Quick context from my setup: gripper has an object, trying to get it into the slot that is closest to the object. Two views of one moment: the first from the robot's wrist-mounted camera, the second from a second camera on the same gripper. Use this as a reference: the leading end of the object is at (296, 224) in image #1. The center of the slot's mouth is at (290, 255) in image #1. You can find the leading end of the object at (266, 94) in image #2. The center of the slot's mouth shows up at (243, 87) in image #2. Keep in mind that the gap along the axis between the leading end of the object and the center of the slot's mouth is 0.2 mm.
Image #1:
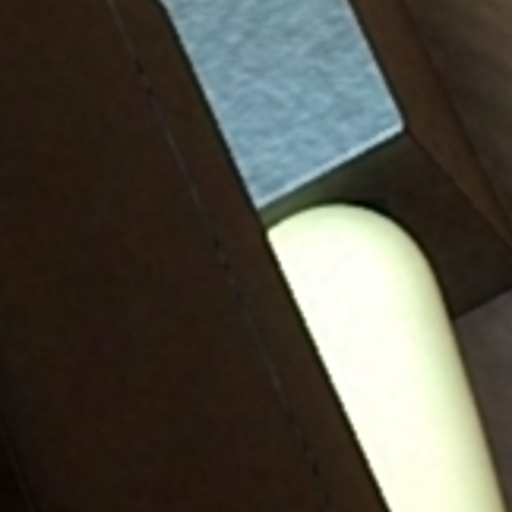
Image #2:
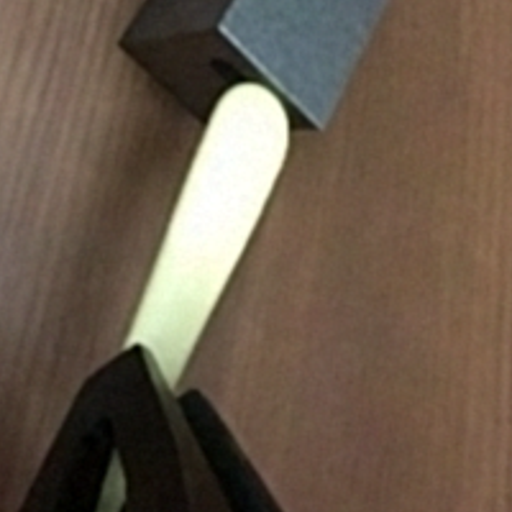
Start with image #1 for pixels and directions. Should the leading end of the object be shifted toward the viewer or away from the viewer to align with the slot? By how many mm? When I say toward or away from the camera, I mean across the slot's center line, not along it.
Away, 6.3 mm
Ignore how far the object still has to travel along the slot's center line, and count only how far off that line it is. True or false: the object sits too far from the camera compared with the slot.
False
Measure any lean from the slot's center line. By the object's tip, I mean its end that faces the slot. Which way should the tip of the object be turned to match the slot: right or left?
Left
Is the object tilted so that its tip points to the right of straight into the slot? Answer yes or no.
yes
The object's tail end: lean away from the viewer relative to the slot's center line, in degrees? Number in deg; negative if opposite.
-9
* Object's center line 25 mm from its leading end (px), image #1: (366, 437)
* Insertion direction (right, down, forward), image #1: [-0.35, -0.71, 0.61]
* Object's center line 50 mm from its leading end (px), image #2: (188, 276)
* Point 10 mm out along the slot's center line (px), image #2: (225, 119)
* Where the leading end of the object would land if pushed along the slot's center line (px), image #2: (266, 93)
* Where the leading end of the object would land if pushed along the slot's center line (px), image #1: (295, 222)
